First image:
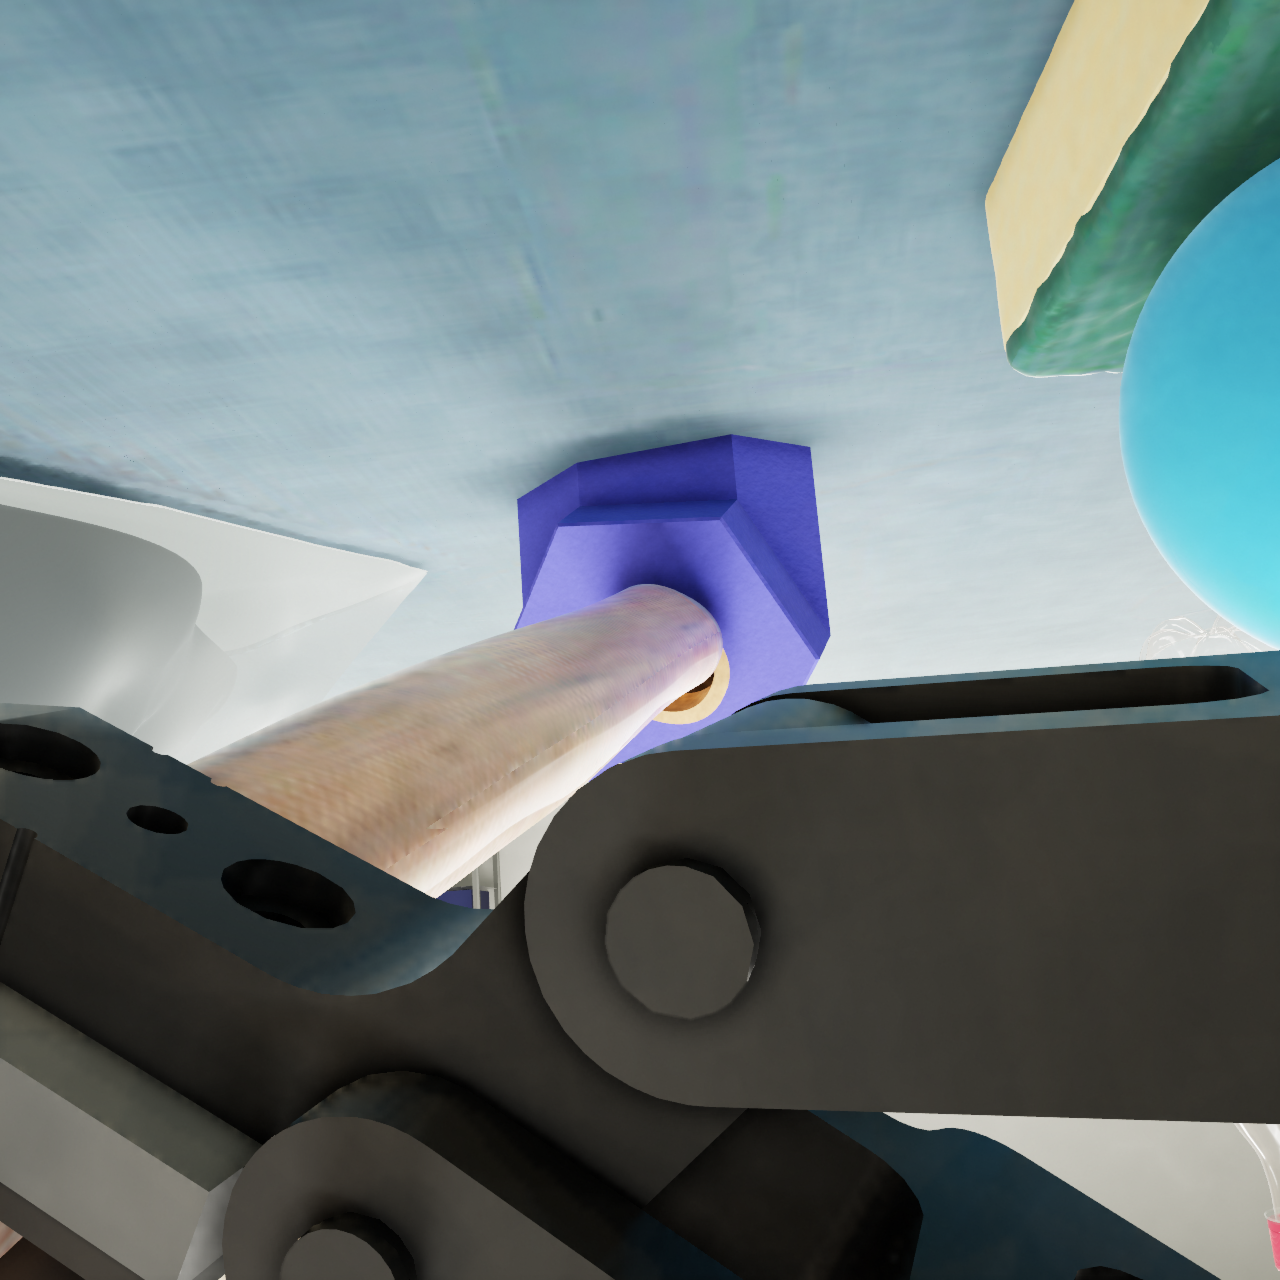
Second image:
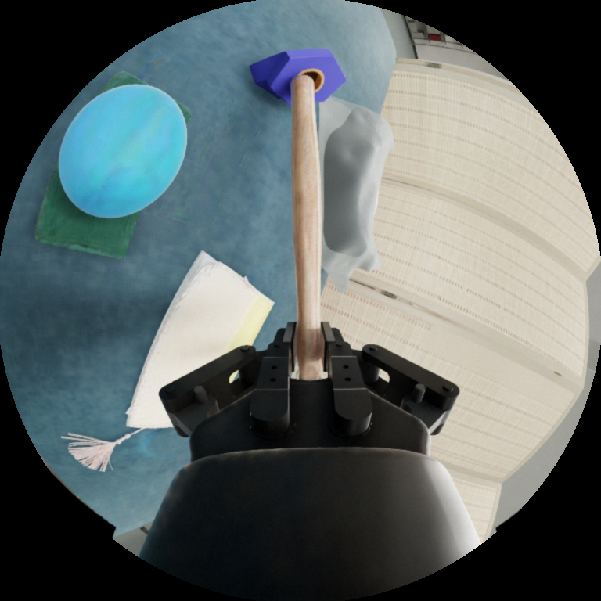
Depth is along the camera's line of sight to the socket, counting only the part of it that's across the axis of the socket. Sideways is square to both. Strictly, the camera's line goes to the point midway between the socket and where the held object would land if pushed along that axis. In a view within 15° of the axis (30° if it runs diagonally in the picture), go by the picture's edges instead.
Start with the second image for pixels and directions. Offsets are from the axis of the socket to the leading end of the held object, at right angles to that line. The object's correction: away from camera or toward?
Away from the camera.
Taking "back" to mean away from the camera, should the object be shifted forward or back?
back
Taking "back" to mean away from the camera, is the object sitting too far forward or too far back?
too far forward
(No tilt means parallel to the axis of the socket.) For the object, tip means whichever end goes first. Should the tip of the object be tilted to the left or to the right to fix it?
The tip should be tilted to the left.
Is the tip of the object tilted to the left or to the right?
The tip is tilted to the right.
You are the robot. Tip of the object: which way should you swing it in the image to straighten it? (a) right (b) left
b
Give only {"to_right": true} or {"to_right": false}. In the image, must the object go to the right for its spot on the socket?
{"to_right": true}
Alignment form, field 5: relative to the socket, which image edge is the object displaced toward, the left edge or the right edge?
Left edge
